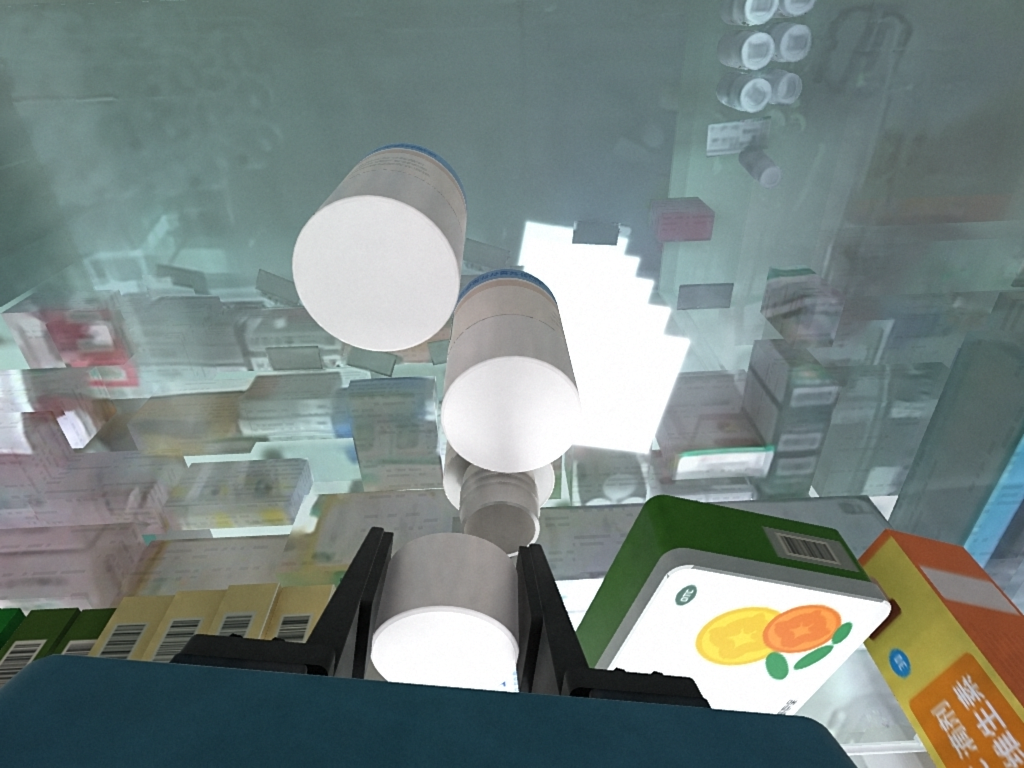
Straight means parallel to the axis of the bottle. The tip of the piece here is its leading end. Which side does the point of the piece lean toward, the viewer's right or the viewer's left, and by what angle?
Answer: The viewer's right, 2°

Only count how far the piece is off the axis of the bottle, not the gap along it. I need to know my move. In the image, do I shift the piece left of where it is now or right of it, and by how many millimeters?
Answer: Right of it, 14.7 mm

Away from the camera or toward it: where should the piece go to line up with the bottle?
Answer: Toward it
